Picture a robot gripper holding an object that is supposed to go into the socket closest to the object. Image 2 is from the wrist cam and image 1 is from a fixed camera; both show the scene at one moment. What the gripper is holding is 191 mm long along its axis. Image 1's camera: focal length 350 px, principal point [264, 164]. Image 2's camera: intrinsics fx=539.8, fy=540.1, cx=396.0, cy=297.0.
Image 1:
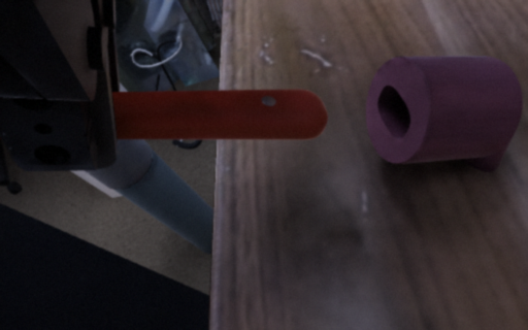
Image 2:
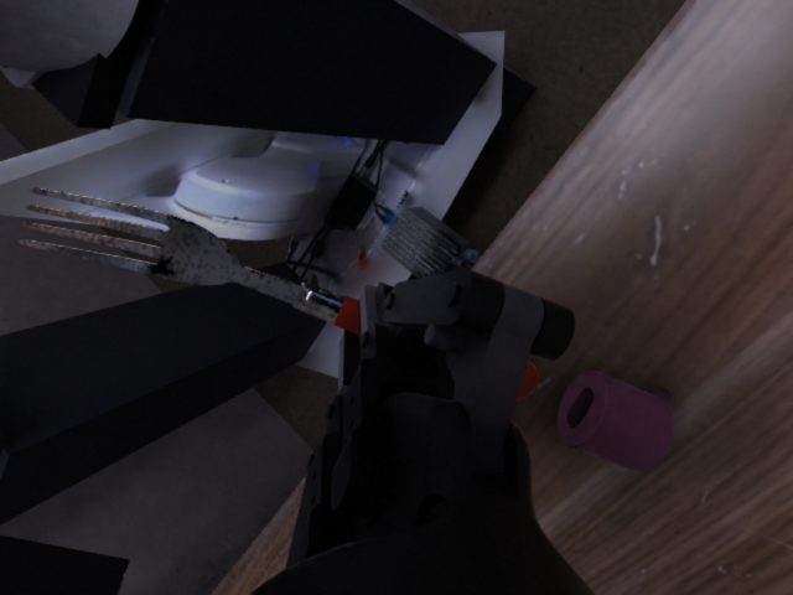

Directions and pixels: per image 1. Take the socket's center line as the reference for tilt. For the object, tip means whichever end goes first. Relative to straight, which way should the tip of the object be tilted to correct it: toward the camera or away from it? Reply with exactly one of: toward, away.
toward
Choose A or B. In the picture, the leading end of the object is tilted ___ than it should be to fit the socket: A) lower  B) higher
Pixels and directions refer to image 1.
A
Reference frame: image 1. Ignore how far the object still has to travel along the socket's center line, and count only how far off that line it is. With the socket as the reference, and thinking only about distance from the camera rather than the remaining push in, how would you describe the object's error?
Further from the camera than the target
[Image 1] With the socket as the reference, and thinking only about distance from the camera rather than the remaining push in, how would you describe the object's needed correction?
Closer to the camera
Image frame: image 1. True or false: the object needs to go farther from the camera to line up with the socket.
False
